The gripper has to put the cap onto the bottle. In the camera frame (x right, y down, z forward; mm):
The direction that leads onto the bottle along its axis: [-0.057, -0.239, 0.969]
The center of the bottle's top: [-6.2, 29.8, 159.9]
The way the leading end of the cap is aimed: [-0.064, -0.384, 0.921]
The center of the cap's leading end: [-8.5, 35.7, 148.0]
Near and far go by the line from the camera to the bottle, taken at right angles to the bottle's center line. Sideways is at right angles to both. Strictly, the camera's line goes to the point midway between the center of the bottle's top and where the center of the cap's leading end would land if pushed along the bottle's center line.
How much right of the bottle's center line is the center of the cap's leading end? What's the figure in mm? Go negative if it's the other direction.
-3.0

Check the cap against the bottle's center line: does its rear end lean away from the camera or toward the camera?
Away

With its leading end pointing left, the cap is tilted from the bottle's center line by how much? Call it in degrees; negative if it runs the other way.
0

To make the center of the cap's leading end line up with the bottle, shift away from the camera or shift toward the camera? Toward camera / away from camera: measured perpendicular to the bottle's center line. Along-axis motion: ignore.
Toward
